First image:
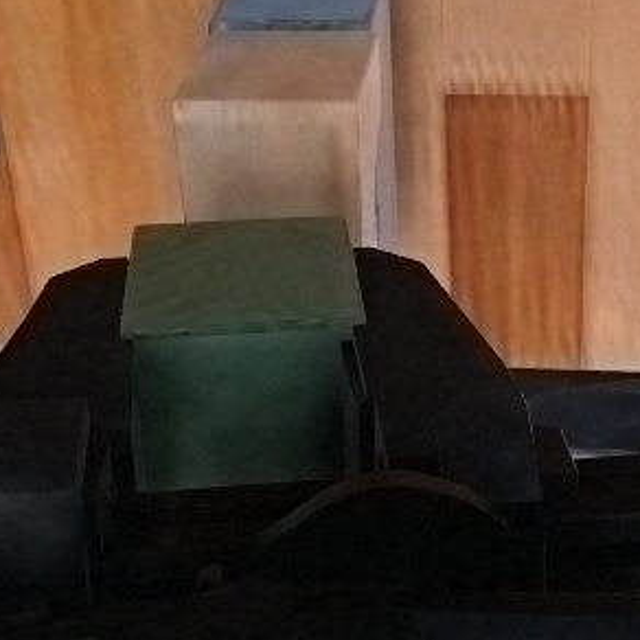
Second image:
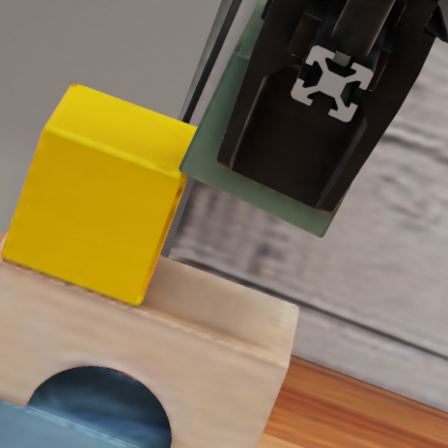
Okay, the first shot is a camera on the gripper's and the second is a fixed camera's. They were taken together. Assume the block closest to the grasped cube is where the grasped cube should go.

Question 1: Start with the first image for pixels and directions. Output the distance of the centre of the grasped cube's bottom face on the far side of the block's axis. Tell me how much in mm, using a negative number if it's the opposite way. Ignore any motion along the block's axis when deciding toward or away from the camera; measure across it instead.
1
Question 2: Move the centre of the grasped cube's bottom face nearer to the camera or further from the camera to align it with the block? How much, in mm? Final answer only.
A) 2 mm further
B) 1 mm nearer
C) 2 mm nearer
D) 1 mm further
B
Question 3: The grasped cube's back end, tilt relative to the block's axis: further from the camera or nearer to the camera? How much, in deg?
9° nearer
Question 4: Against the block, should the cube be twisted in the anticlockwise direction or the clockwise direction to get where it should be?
anticlockwise
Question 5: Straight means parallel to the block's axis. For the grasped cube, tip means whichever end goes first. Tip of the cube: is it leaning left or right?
Left.
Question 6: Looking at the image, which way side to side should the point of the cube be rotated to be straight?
Right
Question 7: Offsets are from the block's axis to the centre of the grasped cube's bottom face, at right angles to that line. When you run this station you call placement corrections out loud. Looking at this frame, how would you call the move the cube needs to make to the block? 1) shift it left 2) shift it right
1
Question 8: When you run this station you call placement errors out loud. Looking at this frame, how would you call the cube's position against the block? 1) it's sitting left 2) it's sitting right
2
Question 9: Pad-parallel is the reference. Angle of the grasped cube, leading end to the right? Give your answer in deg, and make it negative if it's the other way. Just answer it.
0
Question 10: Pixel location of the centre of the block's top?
[269, 192]
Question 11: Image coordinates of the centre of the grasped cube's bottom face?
[244, 316]
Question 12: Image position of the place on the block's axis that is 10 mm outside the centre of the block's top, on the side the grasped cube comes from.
[256, 224]
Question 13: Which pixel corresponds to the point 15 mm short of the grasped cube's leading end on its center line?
[246, 375]
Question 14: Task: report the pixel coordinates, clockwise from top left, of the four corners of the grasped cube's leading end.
[133, 222], [346, 212], [348, 404], [147, 416]
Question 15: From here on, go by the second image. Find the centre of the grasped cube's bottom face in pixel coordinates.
[265, 168]
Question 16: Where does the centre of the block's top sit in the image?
[222, 306]
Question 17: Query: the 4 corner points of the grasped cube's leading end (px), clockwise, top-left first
[212, 101], [348, 166], [322, 240], [176, 171]
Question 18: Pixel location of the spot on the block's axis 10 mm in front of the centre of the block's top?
[239, 263]
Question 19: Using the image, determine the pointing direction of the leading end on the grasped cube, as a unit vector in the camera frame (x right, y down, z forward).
[-0.39, 0.76, 0.53]
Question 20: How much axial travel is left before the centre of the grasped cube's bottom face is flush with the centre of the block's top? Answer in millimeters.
31 mm
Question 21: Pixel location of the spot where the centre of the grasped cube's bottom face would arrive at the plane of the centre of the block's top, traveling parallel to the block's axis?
[211, 308]
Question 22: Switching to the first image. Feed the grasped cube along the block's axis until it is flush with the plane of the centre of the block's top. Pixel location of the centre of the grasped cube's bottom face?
[285, 204]
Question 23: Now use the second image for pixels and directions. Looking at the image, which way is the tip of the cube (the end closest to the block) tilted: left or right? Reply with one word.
left
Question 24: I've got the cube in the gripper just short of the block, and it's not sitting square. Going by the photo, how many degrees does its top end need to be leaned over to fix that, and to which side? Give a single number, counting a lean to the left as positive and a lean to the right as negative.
4°
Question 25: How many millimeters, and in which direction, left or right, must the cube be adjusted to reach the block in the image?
2 mm, right
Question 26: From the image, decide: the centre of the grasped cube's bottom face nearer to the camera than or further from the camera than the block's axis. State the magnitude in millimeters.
3 mm nearer
